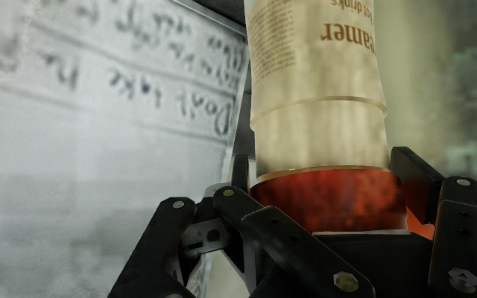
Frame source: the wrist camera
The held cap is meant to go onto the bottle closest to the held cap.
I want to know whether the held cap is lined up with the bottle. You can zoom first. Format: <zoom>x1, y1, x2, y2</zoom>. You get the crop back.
<zoom>200, 58, 440, 298</zoom>
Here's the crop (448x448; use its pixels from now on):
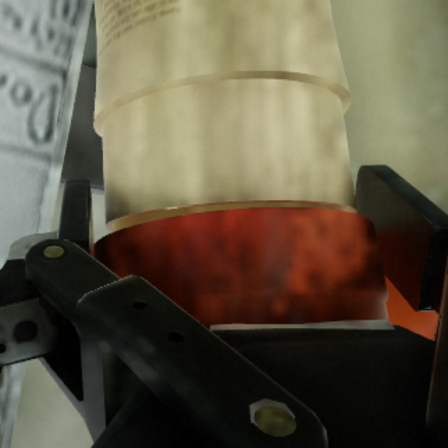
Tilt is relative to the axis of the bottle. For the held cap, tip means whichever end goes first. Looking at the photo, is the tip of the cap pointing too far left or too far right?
It's pointing too far left.
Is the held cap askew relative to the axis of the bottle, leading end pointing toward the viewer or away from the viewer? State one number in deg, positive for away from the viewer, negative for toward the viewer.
5
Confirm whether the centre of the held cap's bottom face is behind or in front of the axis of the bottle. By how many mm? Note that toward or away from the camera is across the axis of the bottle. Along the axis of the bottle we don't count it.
Hard to tell from this view: somewhere between 8.0 mm in front and 5.0 mm behind. I'd look again from closer, or from another side.
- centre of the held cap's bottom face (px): (225, 242)
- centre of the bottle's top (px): (223, 223)
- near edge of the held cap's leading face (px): (221, 209)
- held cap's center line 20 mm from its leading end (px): (234, 316)
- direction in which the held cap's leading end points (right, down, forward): [-0.03, -0.94, 0.33]
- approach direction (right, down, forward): [-0.03, -0.97, 0.24]
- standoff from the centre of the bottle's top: 5.9 mm
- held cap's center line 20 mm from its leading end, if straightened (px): (231, 316)
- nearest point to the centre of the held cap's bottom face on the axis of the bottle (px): (225, 243)
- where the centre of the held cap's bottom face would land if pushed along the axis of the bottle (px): (223, 221)
